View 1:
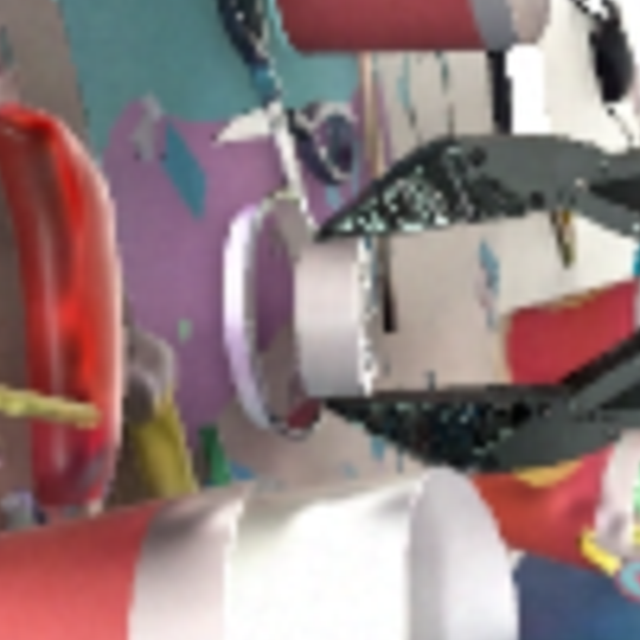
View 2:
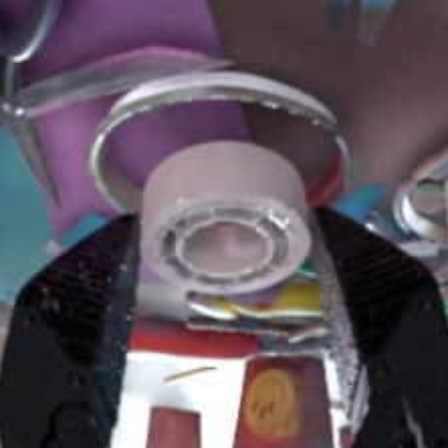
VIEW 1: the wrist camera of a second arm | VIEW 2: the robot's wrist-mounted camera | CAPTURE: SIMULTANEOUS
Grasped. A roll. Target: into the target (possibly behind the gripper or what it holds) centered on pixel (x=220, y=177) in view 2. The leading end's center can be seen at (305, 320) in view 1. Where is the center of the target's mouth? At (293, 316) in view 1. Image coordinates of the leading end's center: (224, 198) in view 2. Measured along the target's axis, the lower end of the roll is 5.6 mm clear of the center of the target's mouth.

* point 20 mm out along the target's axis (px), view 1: (349, 311)
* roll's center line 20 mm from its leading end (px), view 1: (364, 316)
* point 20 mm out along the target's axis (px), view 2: (218, 232)
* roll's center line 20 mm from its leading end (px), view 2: (225, 248)
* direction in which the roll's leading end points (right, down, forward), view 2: [-0.02, -0.78, 0.63]
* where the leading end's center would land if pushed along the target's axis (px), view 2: (224, 184)
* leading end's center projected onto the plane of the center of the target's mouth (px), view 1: (290, 321)

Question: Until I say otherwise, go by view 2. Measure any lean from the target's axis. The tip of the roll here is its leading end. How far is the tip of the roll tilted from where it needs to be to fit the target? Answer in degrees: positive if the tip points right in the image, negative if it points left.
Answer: -3°

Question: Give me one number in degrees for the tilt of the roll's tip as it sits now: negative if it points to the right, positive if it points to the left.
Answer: +3°

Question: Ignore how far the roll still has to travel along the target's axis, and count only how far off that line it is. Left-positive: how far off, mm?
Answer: -1.4 mm

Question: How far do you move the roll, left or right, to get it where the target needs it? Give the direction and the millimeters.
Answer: 1.4 mm left

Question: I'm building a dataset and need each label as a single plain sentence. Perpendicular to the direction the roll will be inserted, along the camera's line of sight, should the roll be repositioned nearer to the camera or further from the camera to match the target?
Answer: It should be repositioned nearer to the camera.

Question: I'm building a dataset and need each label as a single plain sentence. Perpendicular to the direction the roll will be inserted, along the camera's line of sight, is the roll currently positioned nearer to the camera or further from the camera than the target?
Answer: It is positioned further from the camera.

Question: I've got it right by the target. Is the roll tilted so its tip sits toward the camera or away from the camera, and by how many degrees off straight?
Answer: Tip away from the camera, 11°

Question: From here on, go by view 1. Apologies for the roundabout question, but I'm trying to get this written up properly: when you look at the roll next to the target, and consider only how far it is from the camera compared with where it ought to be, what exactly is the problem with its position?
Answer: It's too close to the camera

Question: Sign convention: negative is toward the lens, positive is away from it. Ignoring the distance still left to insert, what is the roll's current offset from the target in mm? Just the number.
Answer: -3.7
